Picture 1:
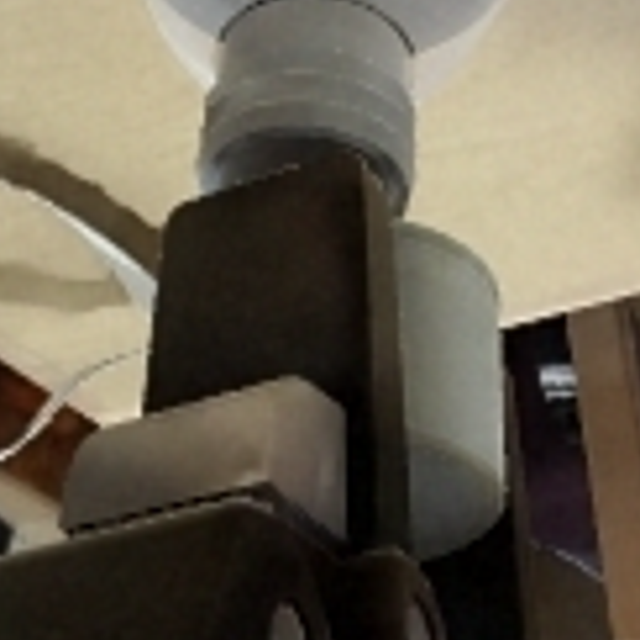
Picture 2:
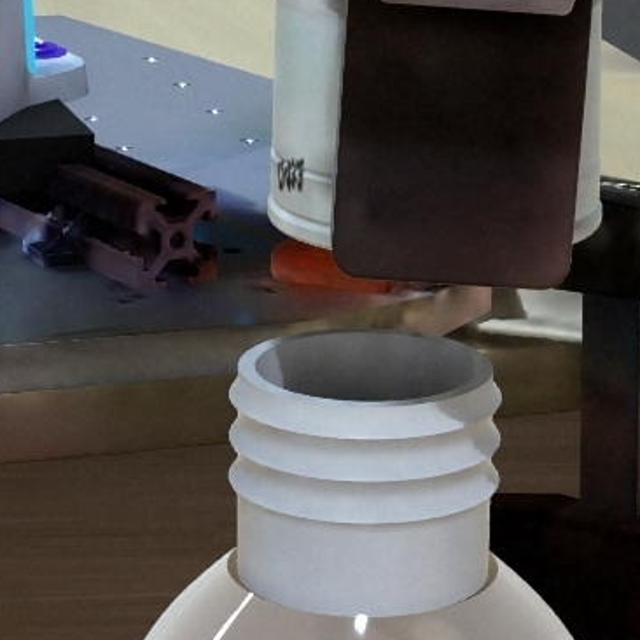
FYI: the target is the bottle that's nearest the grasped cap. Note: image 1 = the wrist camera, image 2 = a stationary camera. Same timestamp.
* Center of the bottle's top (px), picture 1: x=305, y=194
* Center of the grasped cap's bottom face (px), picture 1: x=353, y=300
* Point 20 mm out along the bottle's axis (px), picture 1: x=294, y=343
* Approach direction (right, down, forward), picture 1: [0.00, -0.74, 0.68]
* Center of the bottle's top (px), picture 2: x=365, y=366
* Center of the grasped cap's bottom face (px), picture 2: x=434, y=217
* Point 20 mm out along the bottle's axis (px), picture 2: x=369, y=168
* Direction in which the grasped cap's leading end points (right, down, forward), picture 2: [-0.01, 0.96, 0.27]
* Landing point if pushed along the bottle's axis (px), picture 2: x=430, y=370
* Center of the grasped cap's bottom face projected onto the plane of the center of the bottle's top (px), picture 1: x=357, y=187
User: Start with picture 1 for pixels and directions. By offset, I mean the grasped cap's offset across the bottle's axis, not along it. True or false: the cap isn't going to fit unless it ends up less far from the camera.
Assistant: False
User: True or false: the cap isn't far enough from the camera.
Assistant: True
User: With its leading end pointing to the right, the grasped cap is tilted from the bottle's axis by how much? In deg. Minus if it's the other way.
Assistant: 0
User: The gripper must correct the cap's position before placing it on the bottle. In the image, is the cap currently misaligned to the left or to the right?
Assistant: To the right
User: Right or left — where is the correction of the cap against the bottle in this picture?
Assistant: Left
